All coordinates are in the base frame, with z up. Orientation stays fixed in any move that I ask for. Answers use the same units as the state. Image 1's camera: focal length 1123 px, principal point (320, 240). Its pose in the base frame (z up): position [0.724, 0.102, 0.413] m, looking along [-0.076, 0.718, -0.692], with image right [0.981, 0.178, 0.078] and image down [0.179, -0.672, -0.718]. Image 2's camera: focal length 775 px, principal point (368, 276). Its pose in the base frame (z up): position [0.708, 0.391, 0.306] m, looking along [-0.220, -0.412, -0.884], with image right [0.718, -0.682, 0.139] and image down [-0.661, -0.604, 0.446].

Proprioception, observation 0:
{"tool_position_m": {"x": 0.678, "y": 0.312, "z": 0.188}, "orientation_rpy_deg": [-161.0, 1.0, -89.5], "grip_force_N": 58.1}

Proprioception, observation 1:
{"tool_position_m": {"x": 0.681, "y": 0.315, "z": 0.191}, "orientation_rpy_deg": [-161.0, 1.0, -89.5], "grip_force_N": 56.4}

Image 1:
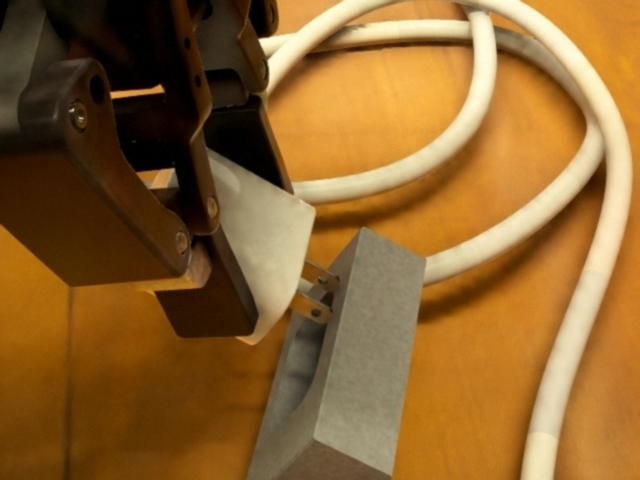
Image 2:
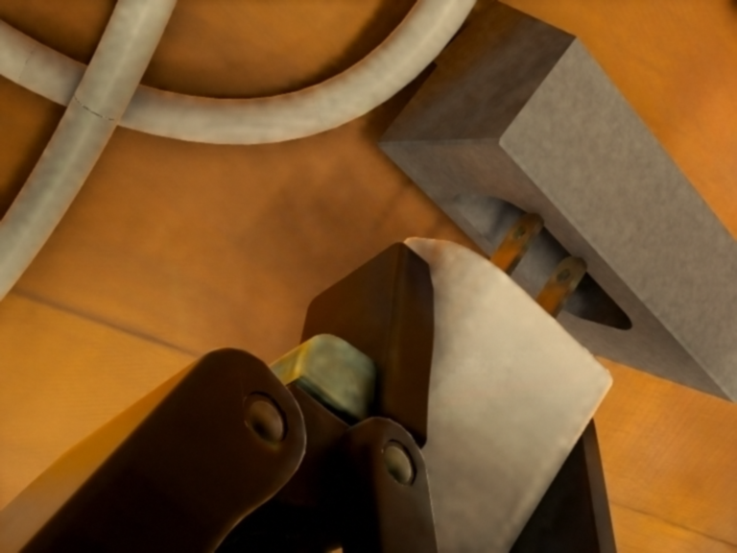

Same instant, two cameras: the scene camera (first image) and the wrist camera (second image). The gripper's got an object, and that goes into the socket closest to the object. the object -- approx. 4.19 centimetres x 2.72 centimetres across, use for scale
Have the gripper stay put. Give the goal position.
{"x": 0.681, "y": 0.315, "z": 0.191}
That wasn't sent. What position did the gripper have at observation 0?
{"x": 0.678, "y": 0.312, "z": 0.188}
